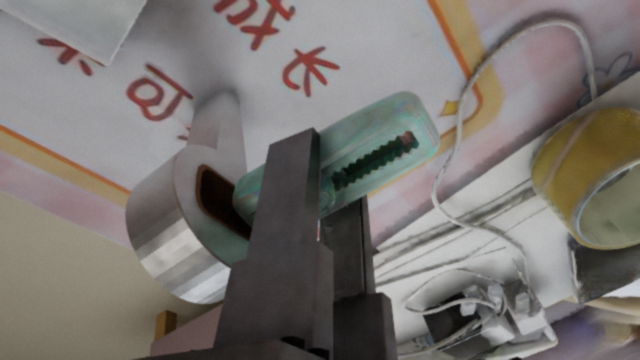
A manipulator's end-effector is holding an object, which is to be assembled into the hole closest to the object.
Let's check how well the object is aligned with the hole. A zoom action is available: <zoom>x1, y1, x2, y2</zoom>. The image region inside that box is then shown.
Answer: <zoom>140, 20, 480, 360</zoom>
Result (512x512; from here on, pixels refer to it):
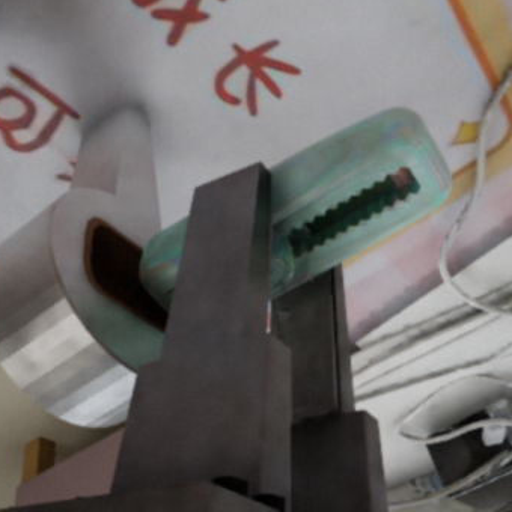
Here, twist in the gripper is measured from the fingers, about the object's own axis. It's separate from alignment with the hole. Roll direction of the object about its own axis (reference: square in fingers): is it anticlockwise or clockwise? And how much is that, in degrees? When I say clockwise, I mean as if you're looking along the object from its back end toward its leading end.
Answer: Clockwise, 12°
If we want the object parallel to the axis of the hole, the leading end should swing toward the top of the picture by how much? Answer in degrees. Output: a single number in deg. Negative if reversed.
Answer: -4
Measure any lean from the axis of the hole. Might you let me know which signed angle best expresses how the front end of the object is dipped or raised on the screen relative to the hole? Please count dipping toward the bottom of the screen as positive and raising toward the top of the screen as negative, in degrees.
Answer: -4°
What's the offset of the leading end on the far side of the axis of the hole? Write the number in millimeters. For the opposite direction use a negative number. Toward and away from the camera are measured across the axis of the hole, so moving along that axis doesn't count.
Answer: +3.1
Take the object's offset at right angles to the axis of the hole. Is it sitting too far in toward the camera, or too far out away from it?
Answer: Too far out away from it
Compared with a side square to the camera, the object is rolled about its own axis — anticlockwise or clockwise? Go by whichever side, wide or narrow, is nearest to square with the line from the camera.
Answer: Anticlockwise
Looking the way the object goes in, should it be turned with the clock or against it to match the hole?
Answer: Against it
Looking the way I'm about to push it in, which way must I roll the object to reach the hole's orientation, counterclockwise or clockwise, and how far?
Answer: Counterclockwise, 8°.
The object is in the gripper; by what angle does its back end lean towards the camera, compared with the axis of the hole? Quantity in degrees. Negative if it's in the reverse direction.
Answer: +1
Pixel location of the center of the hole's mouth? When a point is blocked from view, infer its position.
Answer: (140, 280)
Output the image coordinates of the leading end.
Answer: (161, 293)
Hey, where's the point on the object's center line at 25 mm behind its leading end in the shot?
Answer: (249, 246)
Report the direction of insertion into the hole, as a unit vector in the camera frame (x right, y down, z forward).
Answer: [-0.80, 0.52, 0.30]
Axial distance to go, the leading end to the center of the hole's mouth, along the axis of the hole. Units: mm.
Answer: 0.9 mm
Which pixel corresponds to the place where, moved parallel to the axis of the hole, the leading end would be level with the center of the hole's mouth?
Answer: (158, 295)
